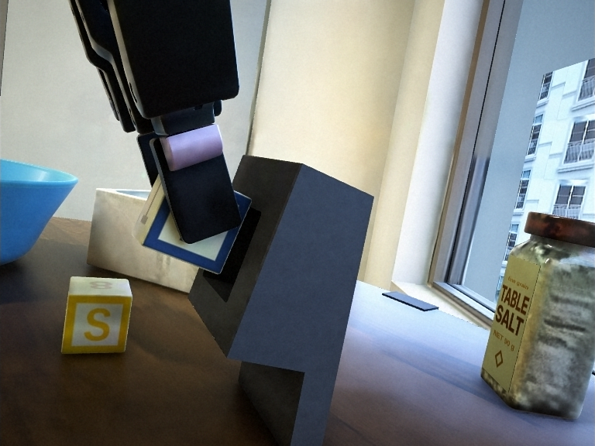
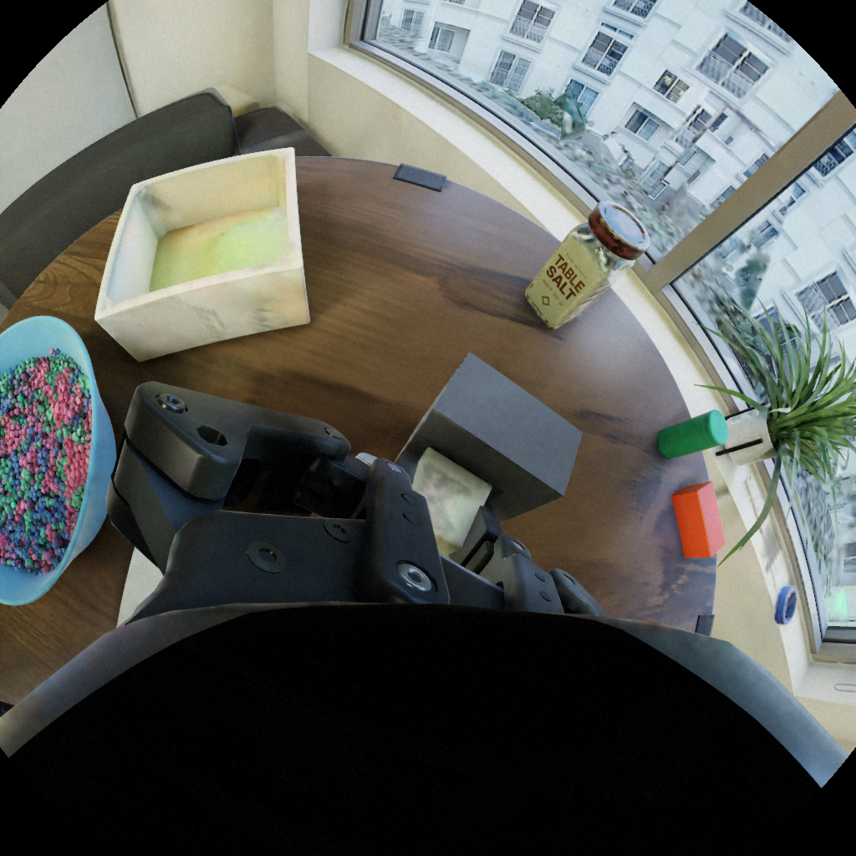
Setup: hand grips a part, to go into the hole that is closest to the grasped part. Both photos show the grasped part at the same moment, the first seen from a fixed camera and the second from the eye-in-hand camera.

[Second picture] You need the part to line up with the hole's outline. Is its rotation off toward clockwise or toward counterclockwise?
It's off toward counterclockwise.
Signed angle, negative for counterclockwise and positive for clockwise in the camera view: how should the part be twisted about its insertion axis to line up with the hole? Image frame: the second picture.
5°
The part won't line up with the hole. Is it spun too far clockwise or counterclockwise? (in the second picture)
It's spun 5° too far counterclockwise.
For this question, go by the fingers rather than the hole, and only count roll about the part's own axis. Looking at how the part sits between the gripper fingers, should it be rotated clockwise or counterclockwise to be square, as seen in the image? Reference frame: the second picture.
Clockwise
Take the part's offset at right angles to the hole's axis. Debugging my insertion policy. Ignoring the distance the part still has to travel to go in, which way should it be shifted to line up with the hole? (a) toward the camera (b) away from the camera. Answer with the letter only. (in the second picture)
b
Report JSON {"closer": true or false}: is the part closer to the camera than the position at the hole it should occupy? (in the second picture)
{"closer": true}
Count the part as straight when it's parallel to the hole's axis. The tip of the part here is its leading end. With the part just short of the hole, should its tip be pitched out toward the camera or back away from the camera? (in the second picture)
Out toward the camera
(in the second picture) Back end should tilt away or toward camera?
away
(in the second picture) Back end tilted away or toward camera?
toward
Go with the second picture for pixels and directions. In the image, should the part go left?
No
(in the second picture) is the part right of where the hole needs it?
no
